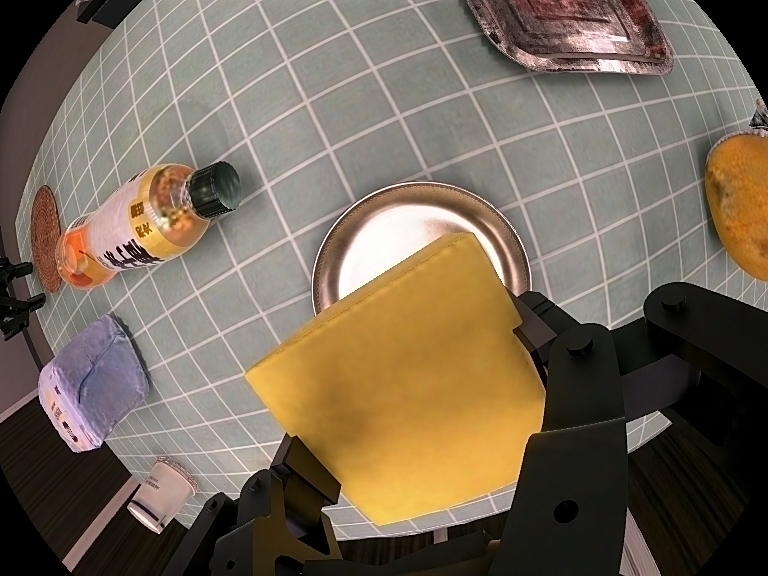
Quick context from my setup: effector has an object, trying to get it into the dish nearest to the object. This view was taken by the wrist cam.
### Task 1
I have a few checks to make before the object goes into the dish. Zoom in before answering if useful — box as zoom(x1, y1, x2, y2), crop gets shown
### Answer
zoom(210, 100, 670, 560)
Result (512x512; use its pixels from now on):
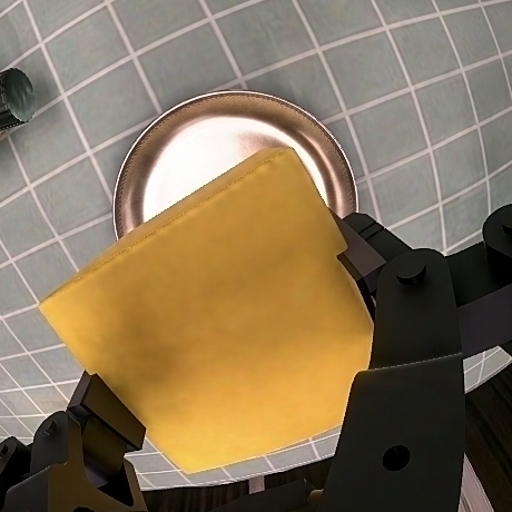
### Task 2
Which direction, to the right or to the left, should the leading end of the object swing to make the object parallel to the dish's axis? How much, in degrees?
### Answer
2.4° left
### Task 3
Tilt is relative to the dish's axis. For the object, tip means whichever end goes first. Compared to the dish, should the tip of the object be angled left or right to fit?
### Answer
Left.
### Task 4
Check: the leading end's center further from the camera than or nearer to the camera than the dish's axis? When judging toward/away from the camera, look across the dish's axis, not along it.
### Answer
further
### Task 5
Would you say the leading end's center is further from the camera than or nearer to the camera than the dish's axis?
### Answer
further
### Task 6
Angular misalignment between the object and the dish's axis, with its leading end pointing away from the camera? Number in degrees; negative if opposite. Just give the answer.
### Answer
5.8
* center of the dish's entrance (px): (236, 221)
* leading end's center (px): (234, 264)
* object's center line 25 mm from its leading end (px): (233, 288)
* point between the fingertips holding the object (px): (225, 301)
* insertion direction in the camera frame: [0.08, -0.27, 0.96]
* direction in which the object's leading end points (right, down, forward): [0.14, -0.18, 0.97]
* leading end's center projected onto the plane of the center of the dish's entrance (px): (231, 232)
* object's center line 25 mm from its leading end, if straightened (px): (236, 294)
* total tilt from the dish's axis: 6.2°
